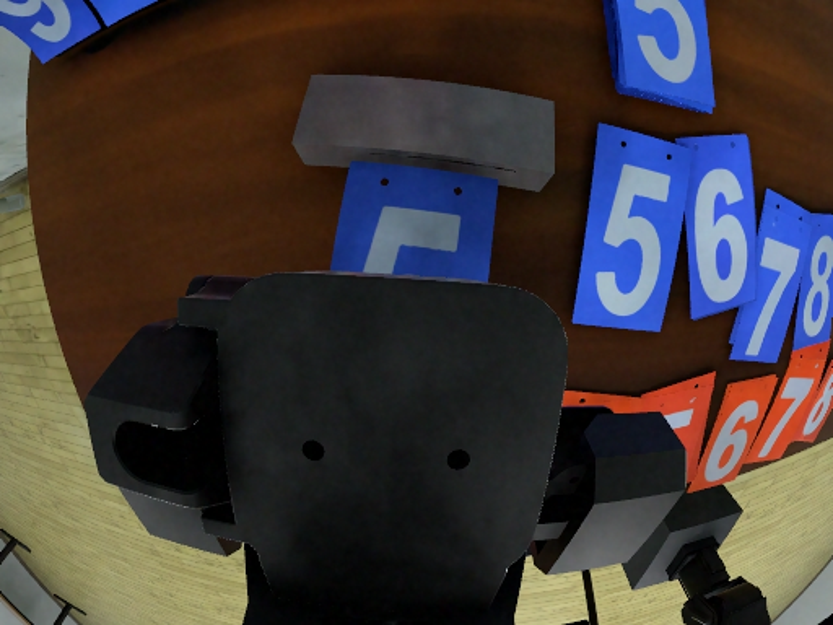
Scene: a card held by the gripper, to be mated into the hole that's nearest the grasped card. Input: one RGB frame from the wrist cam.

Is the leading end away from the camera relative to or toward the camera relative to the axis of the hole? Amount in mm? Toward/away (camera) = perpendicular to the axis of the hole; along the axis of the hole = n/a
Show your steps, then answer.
Leading end at [424, 166], hole at [440, 159]
Gap along the axis ≈ 4.0 mm
Pushed straight in, it lands at [424, 160]
Its miss has a component of 2.1 px away from the camera
Scale that way ≈ 0.86 px/mm
Offset = 2.1 / 0.86 = 2.4 mm
Answer: 2.4 mm away
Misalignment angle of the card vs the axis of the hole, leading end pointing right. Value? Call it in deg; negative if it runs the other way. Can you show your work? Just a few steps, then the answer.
Leading end at [424, 166]
50 mm back along its center line: [412, 258]
If it were straight, that would be at [411, 258]
The difference has a component of 1.1 px right
At about 2.06 px/mm, that's 1.1 / 2.06 = 0.5 mm
Its tail end leans asin(0.5 / 50) = 1° that way, so its leading end points left
Answer: -1
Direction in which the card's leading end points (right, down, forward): [0.11, -0.99, 0.09]
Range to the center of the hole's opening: 20.6 cm
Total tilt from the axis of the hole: 1°
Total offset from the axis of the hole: 8.5 mm
